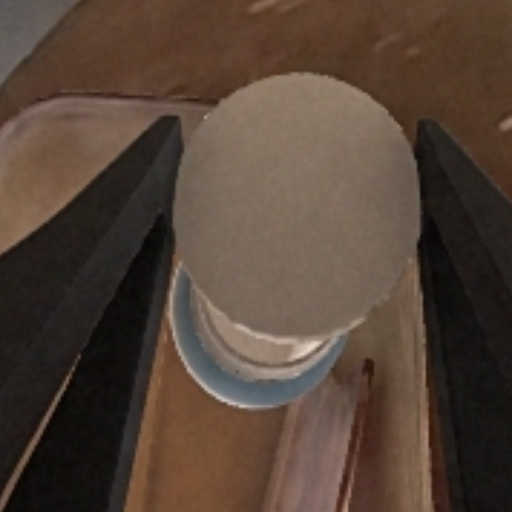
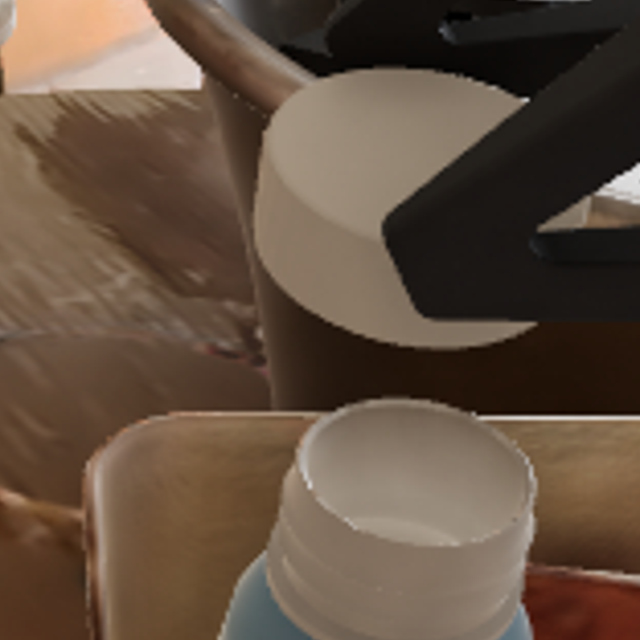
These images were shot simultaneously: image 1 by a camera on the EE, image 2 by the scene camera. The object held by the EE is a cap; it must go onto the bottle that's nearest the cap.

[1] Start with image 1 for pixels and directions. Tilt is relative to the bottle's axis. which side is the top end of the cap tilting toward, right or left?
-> left
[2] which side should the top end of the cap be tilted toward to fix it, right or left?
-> right
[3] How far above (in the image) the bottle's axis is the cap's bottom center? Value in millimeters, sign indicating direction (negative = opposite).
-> 6.6
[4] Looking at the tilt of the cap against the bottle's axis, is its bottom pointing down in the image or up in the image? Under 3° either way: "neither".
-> neither
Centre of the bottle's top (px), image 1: [277, 277]
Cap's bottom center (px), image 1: [298, 209]
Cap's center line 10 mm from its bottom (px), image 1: [298, 195]
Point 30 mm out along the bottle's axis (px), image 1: [293, 256]
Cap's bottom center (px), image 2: [412, 241]
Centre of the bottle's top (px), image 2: [417, 468]
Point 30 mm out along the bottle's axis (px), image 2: [452, 289]
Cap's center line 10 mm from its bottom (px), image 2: [425, 178]
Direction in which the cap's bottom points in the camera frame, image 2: [-0.02, 0.81, 0.58]
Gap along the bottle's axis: 37.3 mm
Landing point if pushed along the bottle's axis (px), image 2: [371, 469]
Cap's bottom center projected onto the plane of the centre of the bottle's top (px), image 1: [278, 244]
